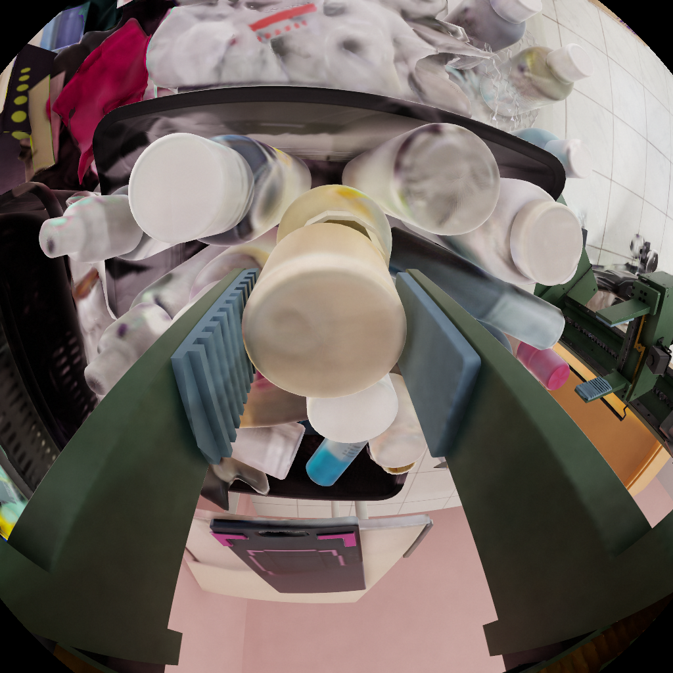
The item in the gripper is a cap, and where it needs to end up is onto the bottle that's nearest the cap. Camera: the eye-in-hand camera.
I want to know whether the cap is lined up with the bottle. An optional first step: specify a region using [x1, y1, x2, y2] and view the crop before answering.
[200, 150, 440, 390]
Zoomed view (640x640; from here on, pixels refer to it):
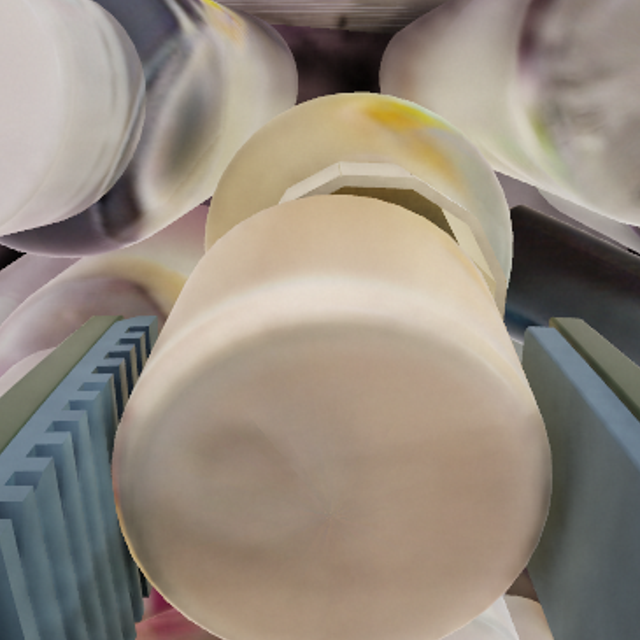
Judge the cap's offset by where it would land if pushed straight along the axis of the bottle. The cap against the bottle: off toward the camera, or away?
away
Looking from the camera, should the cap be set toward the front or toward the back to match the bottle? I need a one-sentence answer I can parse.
It should be set toward the front.
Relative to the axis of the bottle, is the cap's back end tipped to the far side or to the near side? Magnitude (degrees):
7° to the far side
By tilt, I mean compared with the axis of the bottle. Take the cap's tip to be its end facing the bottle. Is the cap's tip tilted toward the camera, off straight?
Yes.
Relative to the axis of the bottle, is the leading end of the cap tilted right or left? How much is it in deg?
1° right
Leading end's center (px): (336, 355)
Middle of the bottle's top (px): (372, 309)
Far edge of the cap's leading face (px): (355, 492)
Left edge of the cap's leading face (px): (175, 376)
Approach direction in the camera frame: [-0.04, -0.46, 0.88]
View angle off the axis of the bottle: 14°
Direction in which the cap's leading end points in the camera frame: [-0.04, -0.57, 0.82]
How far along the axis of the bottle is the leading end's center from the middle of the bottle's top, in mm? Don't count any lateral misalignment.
Can't tell exactly when looking along the axis: about 0 to 9 mm. A side view would settle it.
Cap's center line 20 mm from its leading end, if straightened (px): (338, 417)
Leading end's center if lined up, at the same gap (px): (374, 318)
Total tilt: 7°
